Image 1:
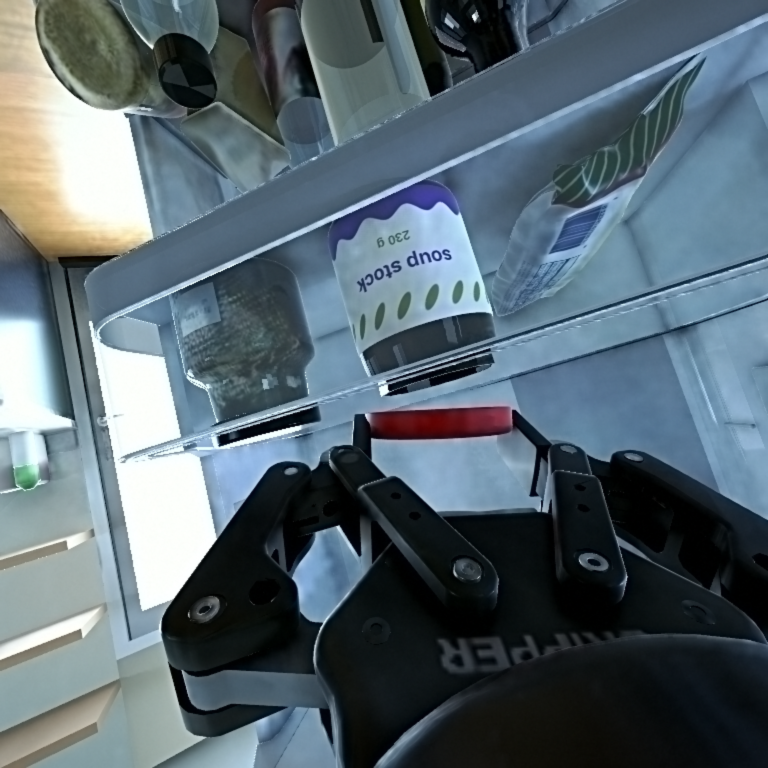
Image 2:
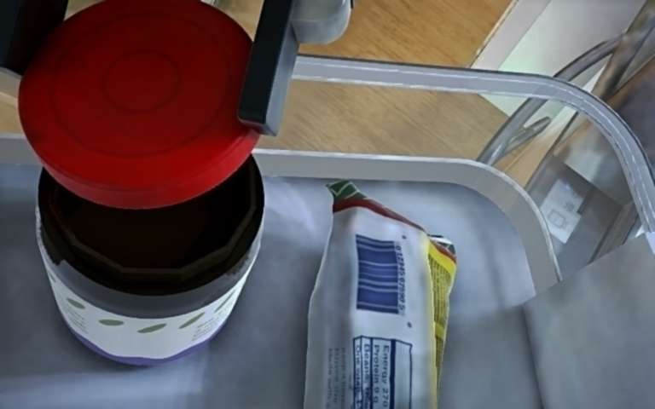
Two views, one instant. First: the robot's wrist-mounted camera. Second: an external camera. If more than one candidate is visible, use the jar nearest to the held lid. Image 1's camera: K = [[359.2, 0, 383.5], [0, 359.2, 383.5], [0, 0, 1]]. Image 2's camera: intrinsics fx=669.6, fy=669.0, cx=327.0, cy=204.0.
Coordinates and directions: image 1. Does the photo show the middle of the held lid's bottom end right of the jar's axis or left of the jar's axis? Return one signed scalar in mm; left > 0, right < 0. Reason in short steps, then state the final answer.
Leading end at (436, 409), jar at (437, 381)
Gap along the axis ≈ 13.1 mm
Pushed straight on, it lands at (428, 381)
Its miss has a component of 8.8 px left
Scale that way ≈ 2.13 px/mm
Offset = 8.8 / 2.13 = 4.1 mm
=> 4.1
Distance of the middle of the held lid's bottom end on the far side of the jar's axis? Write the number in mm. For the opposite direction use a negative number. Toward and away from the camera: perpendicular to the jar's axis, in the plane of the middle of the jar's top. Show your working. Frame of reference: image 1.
Image 1: leading end at (436, 409), jar at (437, 381)
Image 2: leading end at (150, 105), jar at (156, 179)
Let g be the gap along the axis, d the offset away from image 1's camera, and s the offset to the right in image 1
s ≈ -4.1 mm
In image 1 it looks 11.9 mm out along the axis: 1.0 g + 0.08 d = 11.9
In image 2 it looks 20.2 mm out along the axis: 0.46 g - 0.88 d - 0.11 s = 20.2
Solving: g = 13.1 mm, d = -15.6 mm
=> -15.6
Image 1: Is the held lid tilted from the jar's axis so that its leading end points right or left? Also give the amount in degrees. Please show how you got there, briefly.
Leading end at (436, 409)
10 mm back along its center line: (437, 431)
If it were straight, that would be at (442, 431)
The difference has a component of 4.7 px left
At about 2.25 px/mm, that's 4.7 / 2.25 = 2.1 mm
Its rear end leans asin(2.1 / 10) = 12° that way, so its leading end points right
=> 12° right
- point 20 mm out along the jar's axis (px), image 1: (448, 420)
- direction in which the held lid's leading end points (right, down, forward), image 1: [-0.05, -1.00, 0.08]
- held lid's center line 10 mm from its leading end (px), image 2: (142, 83)
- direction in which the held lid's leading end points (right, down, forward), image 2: [-0.03, 0.45, 0.89]
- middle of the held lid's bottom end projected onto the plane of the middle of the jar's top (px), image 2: (150, 130)
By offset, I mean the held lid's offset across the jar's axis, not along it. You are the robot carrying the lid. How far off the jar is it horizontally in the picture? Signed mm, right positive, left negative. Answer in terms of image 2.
-2.0 mm
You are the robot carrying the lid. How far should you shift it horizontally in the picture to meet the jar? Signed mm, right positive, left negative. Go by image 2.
+2.0 mm
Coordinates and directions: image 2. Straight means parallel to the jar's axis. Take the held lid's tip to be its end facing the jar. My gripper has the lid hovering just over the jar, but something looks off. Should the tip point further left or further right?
Further left.
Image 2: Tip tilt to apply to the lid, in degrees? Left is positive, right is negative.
+12°
